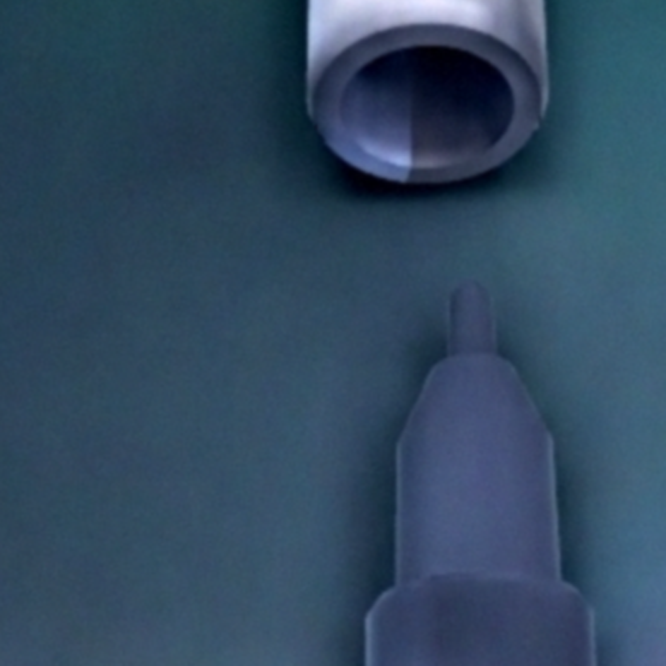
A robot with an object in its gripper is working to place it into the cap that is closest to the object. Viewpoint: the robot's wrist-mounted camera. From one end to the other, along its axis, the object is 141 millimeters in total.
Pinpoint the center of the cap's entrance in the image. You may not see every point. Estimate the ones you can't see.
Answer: (427,111)
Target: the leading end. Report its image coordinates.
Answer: (469,279)
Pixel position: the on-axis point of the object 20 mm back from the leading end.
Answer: (477,578)
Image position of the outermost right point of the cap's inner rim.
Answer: (515,107)
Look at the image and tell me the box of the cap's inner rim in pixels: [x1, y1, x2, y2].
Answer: [339, 45, 515, 167]
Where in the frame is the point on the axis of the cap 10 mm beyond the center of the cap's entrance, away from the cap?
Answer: (428,252)
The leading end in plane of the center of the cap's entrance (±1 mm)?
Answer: No
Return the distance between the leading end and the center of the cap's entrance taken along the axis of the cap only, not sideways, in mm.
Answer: 11 mm
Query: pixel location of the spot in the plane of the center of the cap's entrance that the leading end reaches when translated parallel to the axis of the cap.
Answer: (466,131)
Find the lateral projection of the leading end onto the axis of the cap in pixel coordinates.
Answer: (428,262)
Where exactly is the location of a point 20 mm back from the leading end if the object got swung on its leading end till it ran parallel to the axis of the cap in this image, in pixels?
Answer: (475,579)
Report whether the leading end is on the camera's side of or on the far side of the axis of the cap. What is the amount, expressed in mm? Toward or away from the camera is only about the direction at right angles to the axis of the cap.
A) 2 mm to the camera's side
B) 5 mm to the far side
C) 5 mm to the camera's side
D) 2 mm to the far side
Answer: D
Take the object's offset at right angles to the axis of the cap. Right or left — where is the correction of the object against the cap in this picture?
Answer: Left
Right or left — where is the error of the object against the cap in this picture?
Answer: Right
